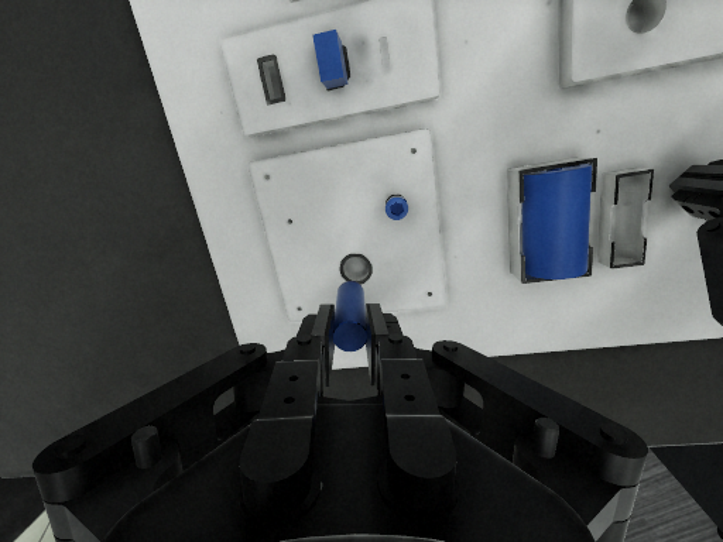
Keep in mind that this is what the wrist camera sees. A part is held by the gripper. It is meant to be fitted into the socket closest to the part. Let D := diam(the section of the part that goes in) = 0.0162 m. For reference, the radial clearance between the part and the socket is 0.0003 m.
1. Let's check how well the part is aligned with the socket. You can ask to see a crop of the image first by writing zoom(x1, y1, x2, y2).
zoom(260, 220, 410, 370)
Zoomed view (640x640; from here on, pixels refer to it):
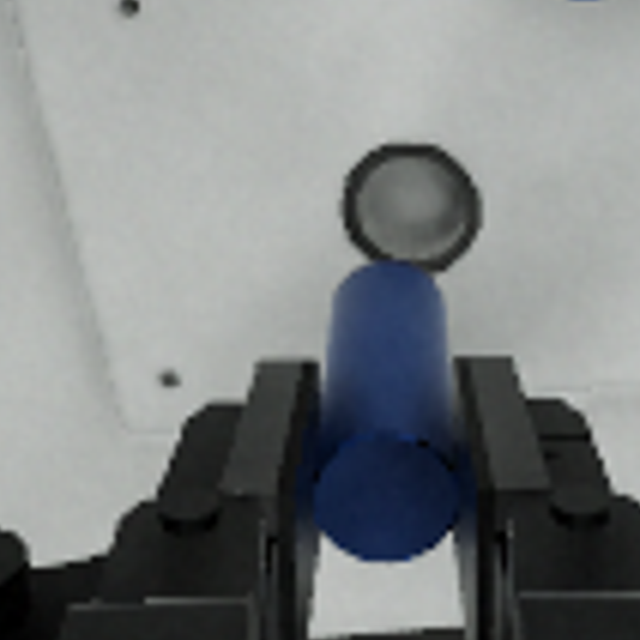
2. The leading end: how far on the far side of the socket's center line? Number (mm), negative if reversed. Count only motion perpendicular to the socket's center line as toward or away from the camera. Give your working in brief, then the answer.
Leading end at (388, 312), socket at (411, 210)
Gap along the axis ≈ 24.5 mm
Pushed straight in, it lands at (410, 252)
Its miss has a component of 39.3 px to the far side
Scale that way ≈ 6.04 px/mm
Offset = 39.3 / 6.04 = 6.5 mm
=> 6.5
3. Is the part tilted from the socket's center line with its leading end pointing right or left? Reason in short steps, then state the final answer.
Leading end at (388, 312)
30 mm back along its center line: (386, 411)
If it were straight, that would be at (353, 408)
The difference has a component of 31.8 px right
At about 8.39 px/mm, that's 31.8 / 8.39 = 3.8 mm
Its back end leans asin(3.8 / 30) = 7° that way, so its leading end points left
=> left
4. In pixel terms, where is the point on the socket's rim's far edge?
(393, 259)
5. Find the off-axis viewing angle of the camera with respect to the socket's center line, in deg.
20°
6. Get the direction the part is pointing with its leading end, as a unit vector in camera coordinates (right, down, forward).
[-0.02, -0.33, 0.94]
